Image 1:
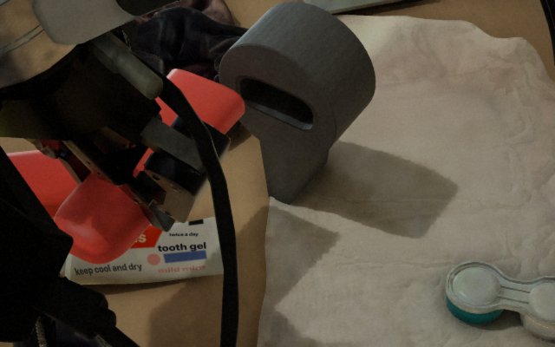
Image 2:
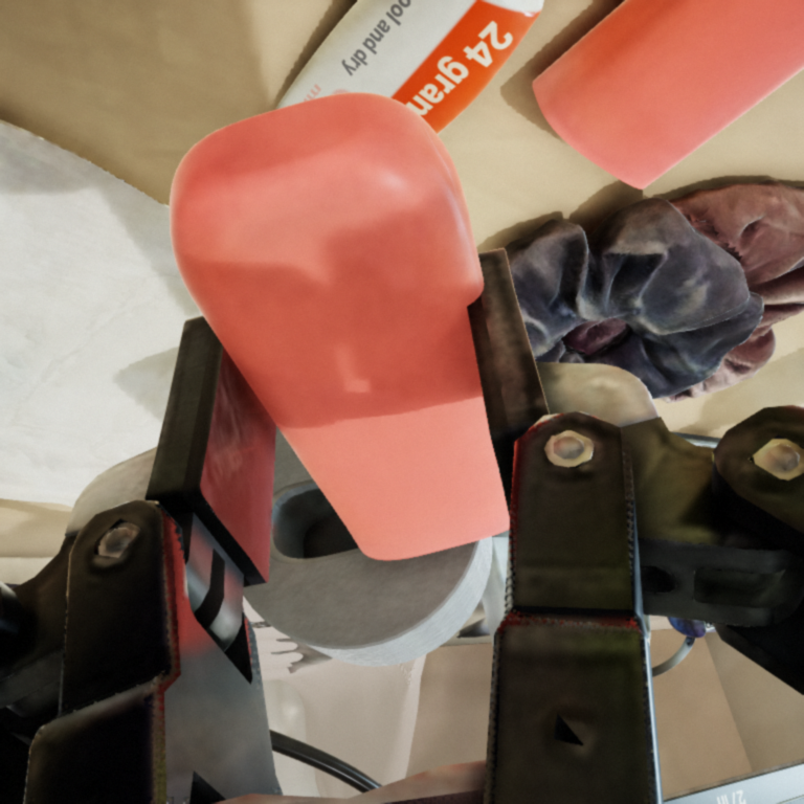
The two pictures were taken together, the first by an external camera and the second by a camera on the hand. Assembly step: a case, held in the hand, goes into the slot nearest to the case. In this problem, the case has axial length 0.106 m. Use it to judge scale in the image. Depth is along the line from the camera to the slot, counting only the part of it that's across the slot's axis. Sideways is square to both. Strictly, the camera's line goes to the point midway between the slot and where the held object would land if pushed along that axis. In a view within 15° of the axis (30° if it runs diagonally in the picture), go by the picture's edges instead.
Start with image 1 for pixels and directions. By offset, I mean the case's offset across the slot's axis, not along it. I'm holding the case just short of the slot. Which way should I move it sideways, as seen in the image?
Right.

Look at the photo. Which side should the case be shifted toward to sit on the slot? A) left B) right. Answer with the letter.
B

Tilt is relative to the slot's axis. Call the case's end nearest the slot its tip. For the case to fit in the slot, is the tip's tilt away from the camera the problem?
No

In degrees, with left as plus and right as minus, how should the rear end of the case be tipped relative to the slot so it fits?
+4°

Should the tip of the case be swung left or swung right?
It should be swung right.

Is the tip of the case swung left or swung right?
It's swung left.
